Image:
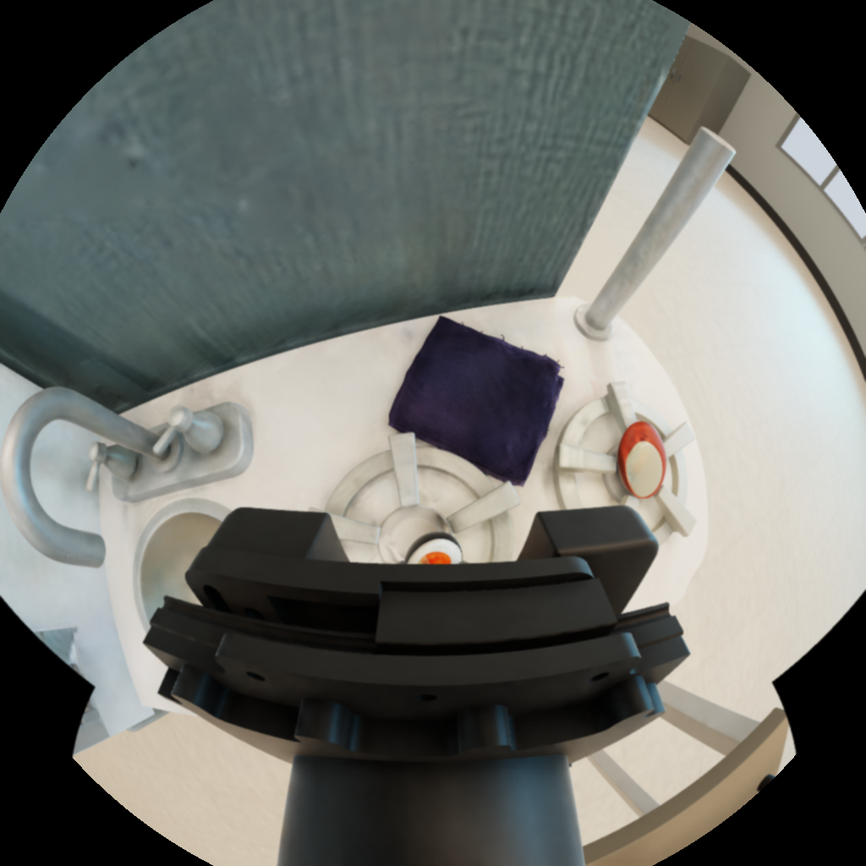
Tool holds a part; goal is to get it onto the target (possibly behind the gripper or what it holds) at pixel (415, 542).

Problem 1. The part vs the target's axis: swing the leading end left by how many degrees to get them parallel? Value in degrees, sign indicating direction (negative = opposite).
-3

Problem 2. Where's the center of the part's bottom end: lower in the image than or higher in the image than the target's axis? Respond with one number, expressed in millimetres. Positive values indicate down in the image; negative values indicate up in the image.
+8.7

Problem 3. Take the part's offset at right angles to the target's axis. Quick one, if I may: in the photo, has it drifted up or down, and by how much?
Down, 8.7 mm

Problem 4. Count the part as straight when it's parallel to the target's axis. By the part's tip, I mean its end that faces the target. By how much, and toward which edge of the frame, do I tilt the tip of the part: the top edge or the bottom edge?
8° toward the bottom edge

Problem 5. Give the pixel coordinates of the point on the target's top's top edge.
[415, 515]

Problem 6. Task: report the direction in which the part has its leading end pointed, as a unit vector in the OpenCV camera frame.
[-0.09, 0.16, 0.98]

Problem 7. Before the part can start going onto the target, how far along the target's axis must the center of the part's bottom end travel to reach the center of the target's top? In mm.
Unclear from nearly end-on: about 14 to 36 mm. A side view would settle it.

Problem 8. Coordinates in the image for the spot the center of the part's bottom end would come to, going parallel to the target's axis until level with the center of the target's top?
[430, 556]

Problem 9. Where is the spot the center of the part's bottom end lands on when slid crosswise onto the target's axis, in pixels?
[414, 544]

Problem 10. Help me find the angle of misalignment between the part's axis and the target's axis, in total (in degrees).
9 deg
